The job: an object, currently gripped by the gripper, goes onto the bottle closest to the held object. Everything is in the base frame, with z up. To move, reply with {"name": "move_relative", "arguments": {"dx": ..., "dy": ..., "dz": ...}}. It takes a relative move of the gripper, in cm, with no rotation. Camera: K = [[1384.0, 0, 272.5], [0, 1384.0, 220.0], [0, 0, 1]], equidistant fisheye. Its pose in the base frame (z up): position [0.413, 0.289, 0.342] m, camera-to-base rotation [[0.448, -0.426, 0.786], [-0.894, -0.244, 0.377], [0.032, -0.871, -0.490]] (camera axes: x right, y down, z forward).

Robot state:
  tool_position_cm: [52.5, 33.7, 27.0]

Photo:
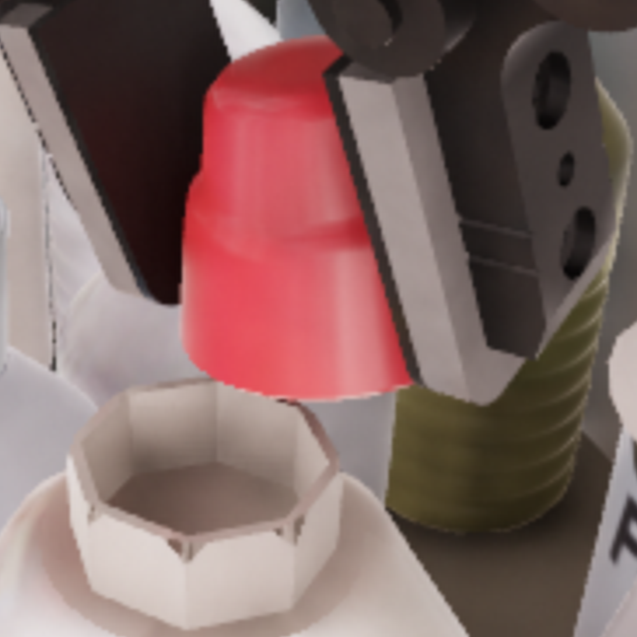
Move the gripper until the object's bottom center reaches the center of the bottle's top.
{"name": "move_relative", "arguments": {"dx": -1.7, "dy": 0.8, "dz": -1.0}}
